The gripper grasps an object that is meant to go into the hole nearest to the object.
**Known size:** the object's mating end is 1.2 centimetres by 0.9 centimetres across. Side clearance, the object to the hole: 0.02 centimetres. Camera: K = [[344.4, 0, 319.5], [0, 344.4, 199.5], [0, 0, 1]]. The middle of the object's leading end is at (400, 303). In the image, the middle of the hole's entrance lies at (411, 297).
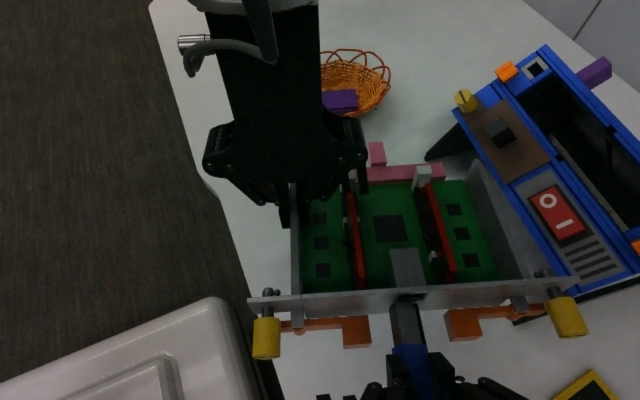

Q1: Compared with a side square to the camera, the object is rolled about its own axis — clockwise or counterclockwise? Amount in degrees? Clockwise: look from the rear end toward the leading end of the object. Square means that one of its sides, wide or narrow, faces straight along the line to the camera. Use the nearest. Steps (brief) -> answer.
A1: Across its leading end, its midline runs from (392, 302) to (409, 304)
Square to the camera, that would run from (391, 304) to (410, 302)
So it's rolled about 33° clockwise
Final answer: Clockwise, 33°

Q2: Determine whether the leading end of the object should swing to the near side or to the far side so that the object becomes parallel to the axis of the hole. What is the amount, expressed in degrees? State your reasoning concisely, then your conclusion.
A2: If it were straight, the object would be seen about 73° from end-on
It's seen about 73° from end-on
Its rear end leans 73 - 73 = 0°
Final answer: 0°

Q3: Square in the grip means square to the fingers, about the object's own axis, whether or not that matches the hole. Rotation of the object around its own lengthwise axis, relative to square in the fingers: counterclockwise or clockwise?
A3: Clockwise

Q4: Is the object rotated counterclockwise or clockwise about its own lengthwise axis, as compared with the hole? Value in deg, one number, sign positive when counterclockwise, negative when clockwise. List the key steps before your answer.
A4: Across its leading end, its midline runs from (392, 302) to (409, 304)
Matched to the hole, that would run from (391, 304) to (410, 303)
So it's rolled about 21° clockwise
Final answer: -21

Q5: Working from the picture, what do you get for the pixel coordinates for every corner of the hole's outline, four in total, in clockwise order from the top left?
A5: (401, 295), (424, 293), (420, 299), (398, 301)

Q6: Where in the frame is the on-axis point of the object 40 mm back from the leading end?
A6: (414, 382)

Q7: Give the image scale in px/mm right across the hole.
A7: 1.8

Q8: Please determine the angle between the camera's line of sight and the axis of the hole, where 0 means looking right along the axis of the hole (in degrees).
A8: 73°

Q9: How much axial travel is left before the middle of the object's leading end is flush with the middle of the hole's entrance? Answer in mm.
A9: 2.6 mm

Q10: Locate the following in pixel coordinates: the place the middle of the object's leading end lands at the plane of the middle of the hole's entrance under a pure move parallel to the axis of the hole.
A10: (399, 299)

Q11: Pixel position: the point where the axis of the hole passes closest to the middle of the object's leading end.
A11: (412, 302)
